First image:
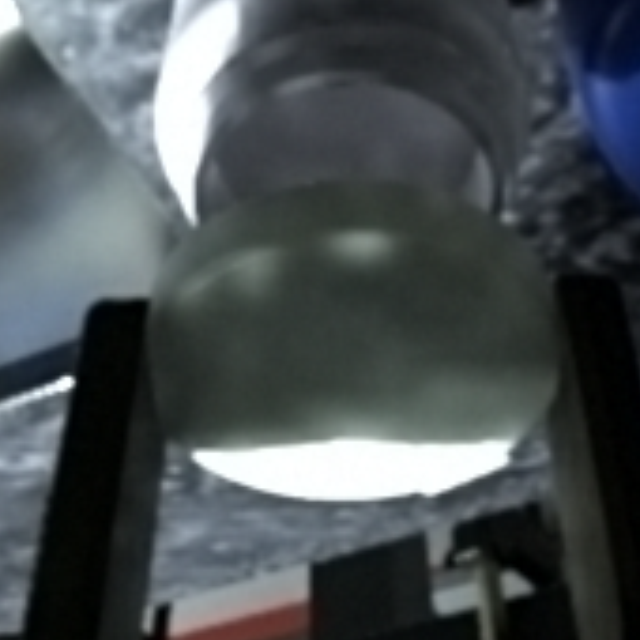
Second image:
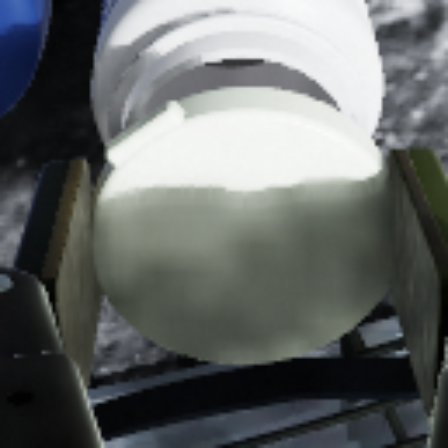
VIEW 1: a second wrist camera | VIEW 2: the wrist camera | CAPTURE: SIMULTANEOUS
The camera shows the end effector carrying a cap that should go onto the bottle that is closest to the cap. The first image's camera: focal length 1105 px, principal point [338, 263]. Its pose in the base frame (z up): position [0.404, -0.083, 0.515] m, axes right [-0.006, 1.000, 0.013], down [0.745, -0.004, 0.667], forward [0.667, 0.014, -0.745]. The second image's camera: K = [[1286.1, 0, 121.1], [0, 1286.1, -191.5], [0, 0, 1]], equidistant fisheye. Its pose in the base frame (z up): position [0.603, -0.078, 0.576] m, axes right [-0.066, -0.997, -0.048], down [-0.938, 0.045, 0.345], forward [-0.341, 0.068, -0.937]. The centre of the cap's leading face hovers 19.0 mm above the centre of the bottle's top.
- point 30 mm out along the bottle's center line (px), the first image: [354, 396]
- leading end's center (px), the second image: [245, 218]
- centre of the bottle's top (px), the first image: [348, 205]
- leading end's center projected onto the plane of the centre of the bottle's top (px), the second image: [241, 142]
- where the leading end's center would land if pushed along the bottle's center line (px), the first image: [346, 216]

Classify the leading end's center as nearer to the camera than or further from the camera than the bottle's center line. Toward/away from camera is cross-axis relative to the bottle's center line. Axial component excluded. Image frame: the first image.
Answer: further

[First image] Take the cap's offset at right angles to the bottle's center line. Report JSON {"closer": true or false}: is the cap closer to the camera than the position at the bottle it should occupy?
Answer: {"closer": false}
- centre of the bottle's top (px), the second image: [239, 151]
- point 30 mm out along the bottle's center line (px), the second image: [246, 277]
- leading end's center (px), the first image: [349, 328]

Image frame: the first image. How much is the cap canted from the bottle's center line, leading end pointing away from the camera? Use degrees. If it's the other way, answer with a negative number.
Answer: -4

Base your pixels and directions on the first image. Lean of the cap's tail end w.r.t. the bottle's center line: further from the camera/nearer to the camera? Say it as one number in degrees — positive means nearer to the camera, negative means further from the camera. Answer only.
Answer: -4
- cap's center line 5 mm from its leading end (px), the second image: [245, 238]
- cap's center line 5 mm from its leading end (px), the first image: [351, 365]
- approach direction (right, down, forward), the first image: [-0.01, -0.67, 0.74]
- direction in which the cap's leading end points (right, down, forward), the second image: [0.07, -0.28, 0.96]
